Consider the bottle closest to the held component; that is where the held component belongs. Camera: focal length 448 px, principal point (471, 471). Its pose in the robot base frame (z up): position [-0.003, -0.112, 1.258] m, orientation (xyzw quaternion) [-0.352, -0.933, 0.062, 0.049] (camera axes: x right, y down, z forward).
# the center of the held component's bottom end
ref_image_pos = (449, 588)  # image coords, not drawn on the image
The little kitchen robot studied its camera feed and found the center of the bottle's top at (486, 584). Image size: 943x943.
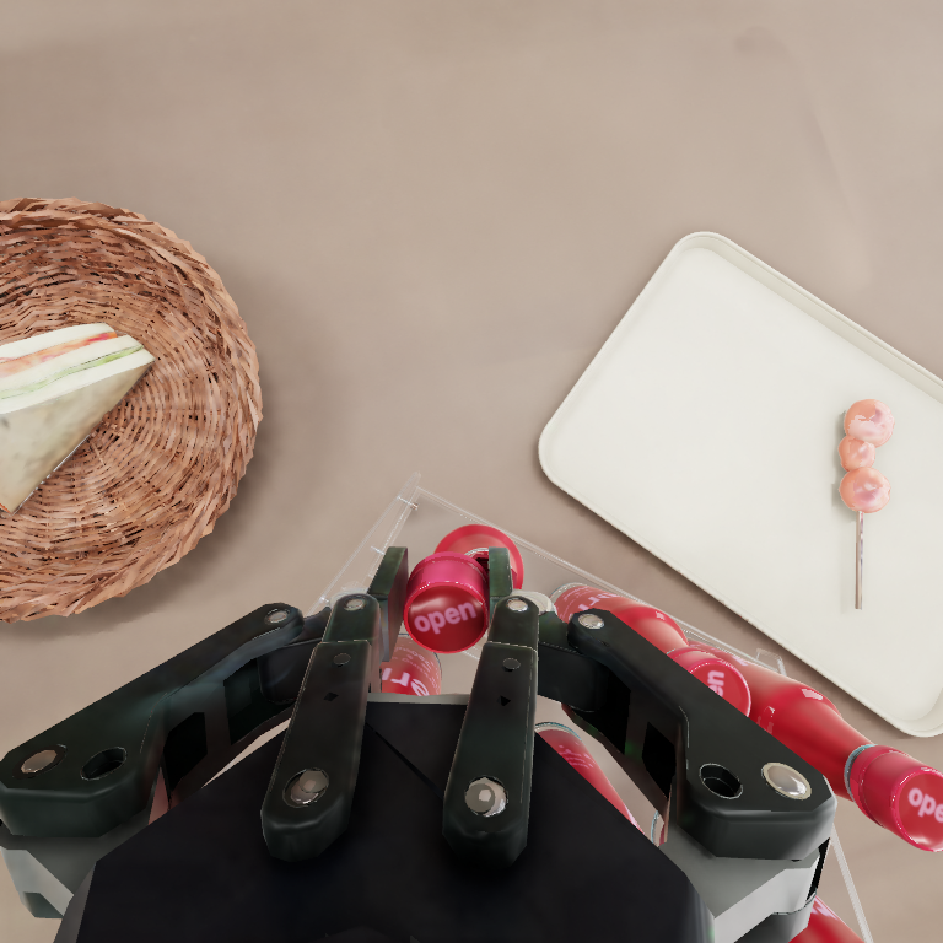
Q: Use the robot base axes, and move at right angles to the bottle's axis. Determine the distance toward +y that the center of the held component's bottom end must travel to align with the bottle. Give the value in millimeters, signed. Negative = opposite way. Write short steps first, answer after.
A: Move to the right ≈ 14.0 mm, along [-0.75, 0.66, 0.00]
Move toward the bottom of the picture ≈ -0.5 mm, along [0.66, 0.75, 0.00]
y: 14.0 × 0.66 + -0.5 × 0.75 = 8.9 mm
Final answer: 8.9

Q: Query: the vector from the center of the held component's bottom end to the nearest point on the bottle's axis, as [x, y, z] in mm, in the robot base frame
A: [-10.8, 9.0, 0.0]

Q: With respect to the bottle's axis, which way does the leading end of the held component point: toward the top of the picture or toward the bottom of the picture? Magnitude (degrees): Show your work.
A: Leading end at (449, 588)
10 mm back along its center line: (447, 605)
If it were straight, that would be at (449, 592)
The difference has a component of 13.7 px toward the bottom of the picture
At about 3.12 px/mm, that's 13.7 / 3.12 = 4.4 mm
Its tail end leans asin(4.4 / 10) = 26° that way, so its leading end points toward the top of the picture
Final answer: Up, 26 degrees

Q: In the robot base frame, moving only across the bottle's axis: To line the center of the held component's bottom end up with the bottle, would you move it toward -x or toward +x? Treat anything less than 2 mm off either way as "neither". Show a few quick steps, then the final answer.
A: Move to the right ≈ 14.0 mm, along [-0.75, 0.66, 0.00]
Move toward the bottom of the picture ≈ -0.5 mm, along [0.66, 0.75, 0.00]
x: 14.0 × -0.75 + -0.5 × 0.66 = -10.8 mm
Final answer: -x

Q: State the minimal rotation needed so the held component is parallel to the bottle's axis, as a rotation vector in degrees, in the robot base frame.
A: [17, -20, 0]

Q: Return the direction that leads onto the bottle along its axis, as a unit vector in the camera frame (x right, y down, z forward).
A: [-0.05, 0.15, 0.99]

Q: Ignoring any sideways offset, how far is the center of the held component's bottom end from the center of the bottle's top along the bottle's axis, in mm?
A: Hard to tell from nearly end-on: roughly 0 to 17 mm. A side view would settle it.

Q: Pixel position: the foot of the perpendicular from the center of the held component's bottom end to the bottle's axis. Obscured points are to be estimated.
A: (488, 587)

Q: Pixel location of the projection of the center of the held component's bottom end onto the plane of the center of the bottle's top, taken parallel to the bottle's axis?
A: (449, 586)
